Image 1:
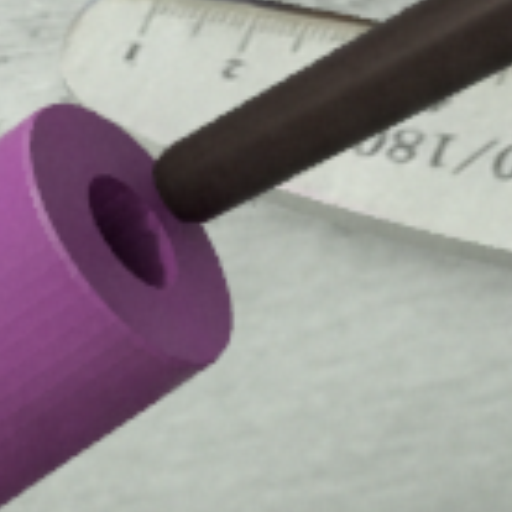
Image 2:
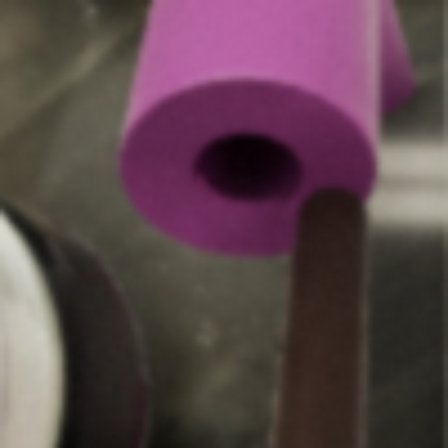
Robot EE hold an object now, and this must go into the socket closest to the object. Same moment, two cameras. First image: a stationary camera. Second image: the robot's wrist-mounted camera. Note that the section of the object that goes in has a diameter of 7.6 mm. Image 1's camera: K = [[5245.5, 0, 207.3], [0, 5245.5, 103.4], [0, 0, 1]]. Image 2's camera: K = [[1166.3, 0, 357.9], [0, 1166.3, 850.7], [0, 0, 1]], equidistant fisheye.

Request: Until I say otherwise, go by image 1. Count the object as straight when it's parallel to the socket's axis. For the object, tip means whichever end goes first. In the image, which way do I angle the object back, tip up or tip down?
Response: Tip down

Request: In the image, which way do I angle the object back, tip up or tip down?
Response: Tip down

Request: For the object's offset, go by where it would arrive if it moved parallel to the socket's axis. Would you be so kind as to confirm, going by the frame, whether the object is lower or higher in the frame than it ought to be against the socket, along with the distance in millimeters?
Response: Higher, 0.8 mm

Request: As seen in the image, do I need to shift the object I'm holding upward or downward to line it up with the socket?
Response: downward

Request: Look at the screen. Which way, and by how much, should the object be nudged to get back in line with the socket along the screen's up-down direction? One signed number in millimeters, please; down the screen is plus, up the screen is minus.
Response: +0.8 mm

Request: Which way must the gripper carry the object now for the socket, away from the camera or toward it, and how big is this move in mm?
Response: Toward the camera, 8.5 mm.

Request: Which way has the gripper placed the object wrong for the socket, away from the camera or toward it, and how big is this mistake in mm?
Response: Away from the camera, 8.5 mm.
